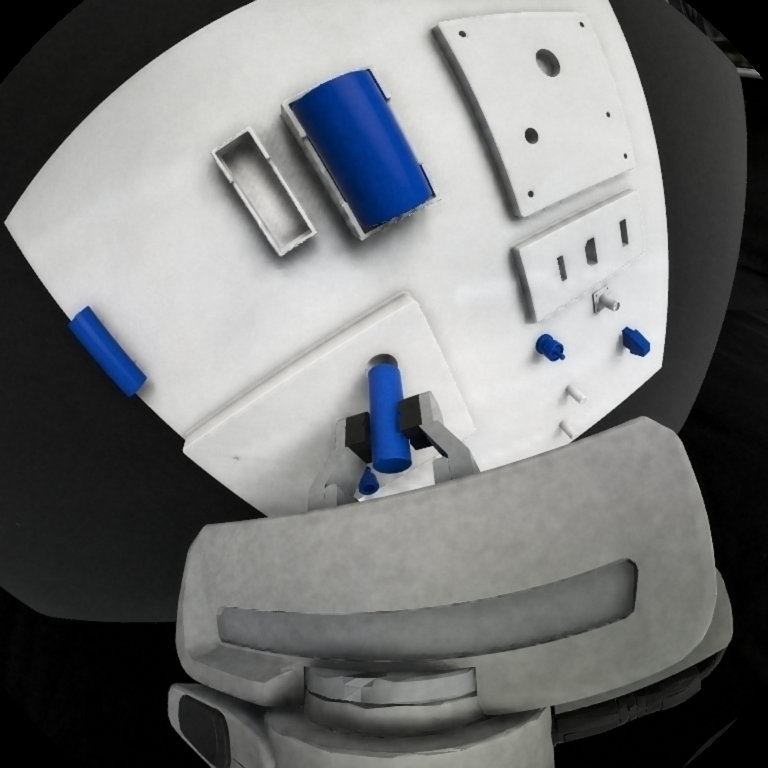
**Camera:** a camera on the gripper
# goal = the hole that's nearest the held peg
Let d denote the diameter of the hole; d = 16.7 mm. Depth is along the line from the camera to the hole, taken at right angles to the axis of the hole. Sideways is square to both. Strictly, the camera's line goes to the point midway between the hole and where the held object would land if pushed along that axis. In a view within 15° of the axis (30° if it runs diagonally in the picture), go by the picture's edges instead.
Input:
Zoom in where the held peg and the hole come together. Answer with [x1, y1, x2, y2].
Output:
[310, 320, 490, 500]
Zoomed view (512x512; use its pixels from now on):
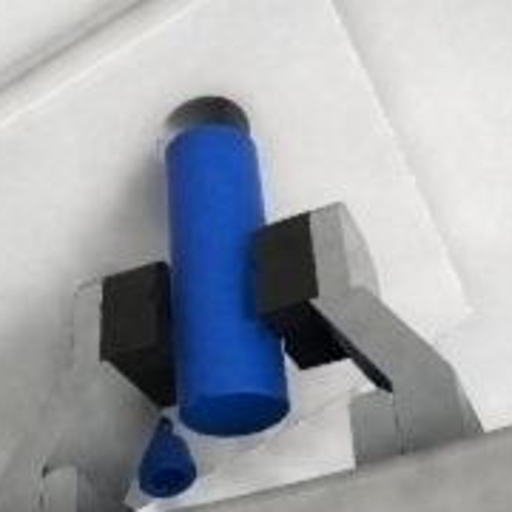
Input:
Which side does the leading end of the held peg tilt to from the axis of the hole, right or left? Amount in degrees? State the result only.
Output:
right, 17 degrees
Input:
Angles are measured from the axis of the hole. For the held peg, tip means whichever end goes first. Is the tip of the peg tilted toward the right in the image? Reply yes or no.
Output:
yes
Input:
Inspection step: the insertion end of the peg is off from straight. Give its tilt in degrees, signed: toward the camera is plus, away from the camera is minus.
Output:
13°
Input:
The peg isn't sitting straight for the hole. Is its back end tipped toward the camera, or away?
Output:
Away
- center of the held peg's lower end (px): x=210, y=154
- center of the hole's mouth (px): x=204, y=139
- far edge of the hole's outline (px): x=222, y=173
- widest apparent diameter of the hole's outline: 95 px
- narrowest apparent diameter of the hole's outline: 79 px
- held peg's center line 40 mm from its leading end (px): x=229, y=360
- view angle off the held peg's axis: 50 degrees
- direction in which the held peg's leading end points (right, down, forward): [-0.07, -0.78, 0.63]
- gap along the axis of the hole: 5.8 mm
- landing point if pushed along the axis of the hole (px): x=201, y=137
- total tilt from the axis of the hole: 21 degrees
